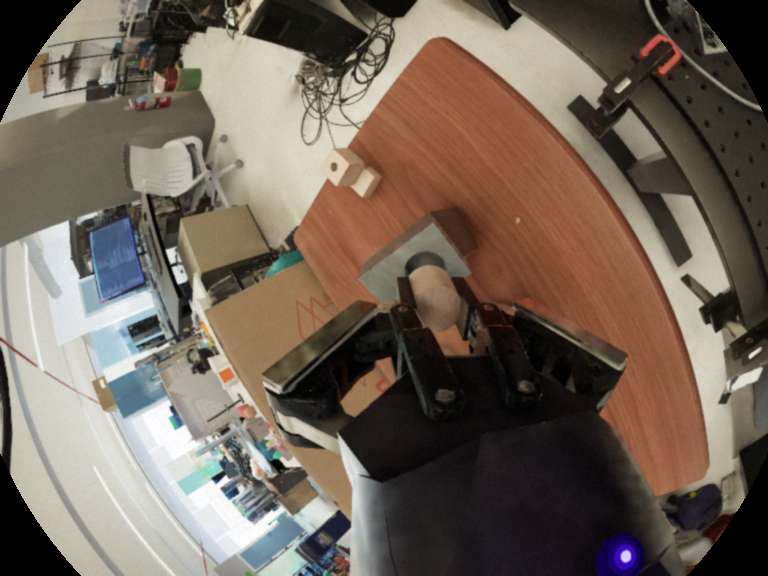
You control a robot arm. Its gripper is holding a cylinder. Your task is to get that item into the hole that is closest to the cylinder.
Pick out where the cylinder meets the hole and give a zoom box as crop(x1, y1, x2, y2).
crop(380, 220, 480, 320)
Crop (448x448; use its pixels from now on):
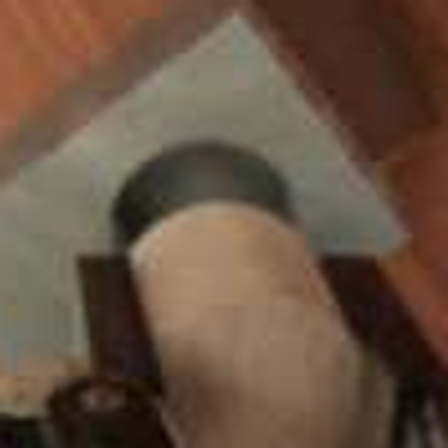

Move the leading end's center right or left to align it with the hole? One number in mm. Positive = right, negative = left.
0

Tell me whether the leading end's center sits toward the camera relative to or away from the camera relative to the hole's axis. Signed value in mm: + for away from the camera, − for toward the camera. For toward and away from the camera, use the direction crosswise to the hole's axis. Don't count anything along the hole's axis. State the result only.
0
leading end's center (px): x=216, y=297
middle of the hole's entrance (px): x=205, y=230
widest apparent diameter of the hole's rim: 191 px
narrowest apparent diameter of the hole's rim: 173 px
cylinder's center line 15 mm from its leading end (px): x=234, y=346
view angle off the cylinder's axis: 26°
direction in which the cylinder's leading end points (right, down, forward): [-0.02, -0.42, 0.91]
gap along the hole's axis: 24 mm
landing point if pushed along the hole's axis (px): x=206, y=232
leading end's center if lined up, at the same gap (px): x=215, y=295
